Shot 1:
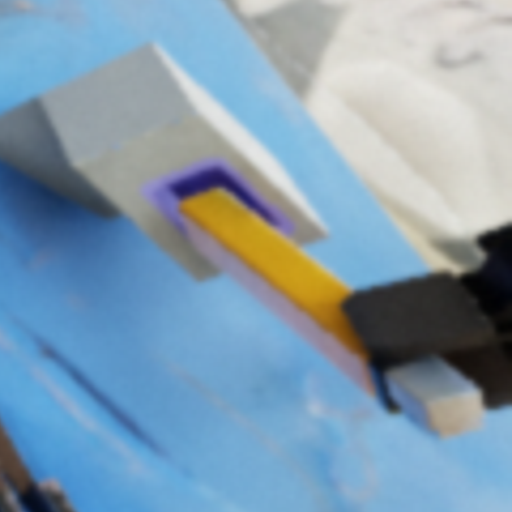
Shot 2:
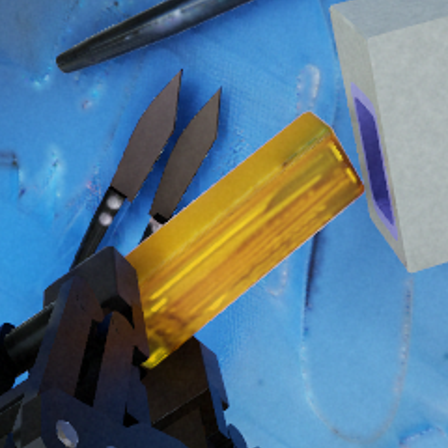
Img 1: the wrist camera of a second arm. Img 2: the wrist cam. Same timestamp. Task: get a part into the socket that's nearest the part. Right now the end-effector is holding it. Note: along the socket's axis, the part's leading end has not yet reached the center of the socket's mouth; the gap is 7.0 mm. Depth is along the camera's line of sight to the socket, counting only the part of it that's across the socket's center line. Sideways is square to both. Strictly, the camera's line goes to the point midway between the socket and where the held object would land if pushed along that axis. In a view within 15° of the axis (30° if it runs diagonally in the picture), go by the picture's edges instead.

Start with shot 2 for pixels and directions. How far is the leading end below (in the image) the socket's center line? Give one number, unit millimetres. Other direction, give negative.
-4.9
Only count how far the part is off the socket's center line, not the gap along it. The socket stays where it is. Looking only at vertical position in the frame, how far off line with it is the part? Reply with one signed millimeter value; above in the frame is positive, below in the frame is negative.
+4.9 mm
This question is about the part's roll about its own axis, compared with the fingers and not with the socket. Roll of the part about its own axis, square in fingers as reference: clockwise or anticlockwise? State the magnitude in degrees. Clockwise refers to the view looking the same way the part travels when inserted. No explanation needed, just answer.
8° clockwise
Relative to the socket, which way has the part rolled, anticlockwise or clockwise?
clockwise
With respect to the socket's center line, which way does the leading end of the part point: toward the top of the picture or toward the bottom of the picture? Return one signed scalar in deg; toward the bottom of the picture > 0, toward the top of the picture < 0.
-23
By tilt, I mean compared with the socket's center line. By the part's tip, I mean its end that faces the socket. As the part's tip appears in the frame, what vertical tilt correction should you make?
Tip tilted down
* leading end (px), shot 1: (204, 215)
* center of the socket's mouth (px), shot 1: (216, 209)
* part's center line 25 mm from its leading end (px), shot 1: (272, 270)
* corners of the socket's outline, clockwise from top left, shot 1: (149, 191), (218, 164), (284, 227), (214, 252)
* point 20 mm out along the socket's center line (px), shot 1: (238, 245)
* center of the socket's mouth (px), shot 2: (374, 161)
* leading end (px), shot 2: (339, 149)
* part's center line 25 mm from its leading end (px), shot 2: (255, 218)
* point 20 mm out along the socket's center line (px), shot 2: (291, 186)
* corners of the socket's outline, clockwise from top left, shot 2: (353, 94), (374, 116), (394, 229), (374, 201)
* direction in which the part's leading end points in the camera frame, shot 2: [0.76, -0.63, 0.14]
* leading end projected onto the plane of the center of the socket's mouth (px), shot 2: (368, 141)
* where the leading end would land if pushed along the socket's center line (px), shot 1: (197, 202)
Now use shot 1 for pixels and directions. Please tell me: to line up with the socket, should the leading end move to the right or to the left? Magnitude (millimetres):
2.8 mm right
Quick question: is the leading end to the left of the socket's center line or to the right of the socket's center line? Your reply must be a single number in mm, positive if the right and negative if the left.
-2.8
